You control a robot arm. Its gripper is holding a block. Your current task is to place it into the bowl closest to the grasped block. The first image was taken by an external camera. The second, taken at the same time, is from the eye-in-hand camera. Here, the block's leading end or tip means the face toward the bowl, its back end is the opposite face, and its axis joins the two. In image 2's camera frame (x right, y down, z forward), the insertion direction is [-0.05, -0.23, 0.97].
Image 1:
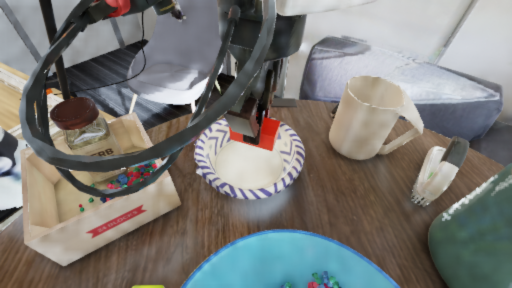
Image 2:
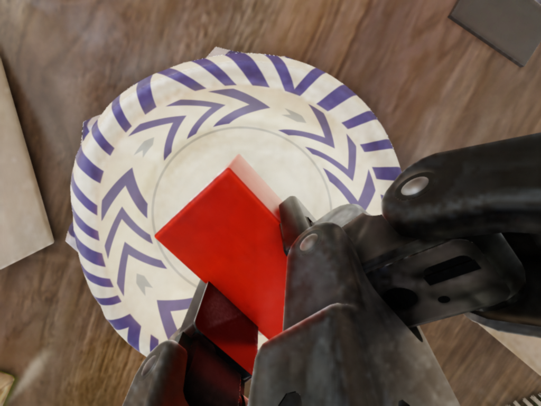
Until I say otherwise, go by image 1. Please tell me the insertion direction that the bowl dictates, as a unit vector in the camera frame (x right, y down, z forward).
[-0.04, 0.69, 0.73]

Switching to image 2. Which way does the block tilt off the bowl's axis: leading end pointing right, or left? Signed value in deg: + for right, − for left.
1

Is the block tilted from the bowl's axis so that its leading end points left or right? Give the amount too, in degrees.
Right, 1 degree

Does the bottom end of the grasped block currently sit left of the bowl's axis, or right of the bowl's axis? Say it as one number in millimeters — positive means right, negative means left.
8

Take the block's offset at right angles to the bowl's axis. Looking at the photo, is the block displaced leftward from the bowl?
No

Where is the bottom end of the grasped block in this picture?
(264, 234)

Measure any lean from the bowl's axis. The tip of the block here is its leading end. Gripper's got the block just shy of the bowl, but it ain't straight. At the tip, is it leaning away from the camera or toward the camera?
Toward

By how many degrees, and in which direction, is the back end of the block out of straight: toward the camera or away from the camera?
4°, away from the camera

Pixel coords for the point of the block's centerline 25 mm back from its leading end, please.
(264, 267)

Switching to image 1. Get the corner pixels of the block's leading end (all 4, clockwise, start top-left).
(237, 124), (278, 136), (272, 151), (229, 139)

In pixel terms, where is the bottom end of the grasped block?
(254, 137)

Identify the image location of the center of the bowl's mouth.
(250, 147)

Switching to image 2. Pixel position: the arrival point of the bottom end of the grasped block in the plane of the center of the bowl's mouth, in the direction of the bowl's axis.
(263, 226)

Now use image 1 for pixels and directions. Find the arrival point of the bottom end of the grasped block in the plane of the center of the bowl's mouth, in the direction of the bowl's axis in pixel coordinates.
(253, 142)

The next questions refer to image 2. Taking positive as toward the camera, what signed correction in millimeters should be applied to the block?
-6 mm

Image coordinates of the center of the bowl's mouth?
(244, 240)

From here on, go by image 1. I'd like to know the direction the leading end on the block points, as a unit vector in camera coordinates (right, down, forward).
[-0.05, 0.63, 0.77]

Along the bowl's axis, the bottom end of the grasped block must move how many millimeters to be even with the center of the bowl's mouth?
10 mm

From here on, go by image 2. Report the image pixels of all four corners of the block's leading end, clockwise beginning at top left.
(182, 204), (239, 152), (339, 262), (285, 303)

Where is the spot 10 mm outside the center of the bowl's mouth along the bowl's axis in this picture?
(243, 249)

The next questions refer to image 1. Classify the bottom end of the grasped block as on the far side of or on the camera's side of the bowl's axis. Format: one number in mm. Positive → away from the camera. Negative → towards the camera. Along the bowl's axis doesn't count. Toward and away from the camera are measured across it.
10
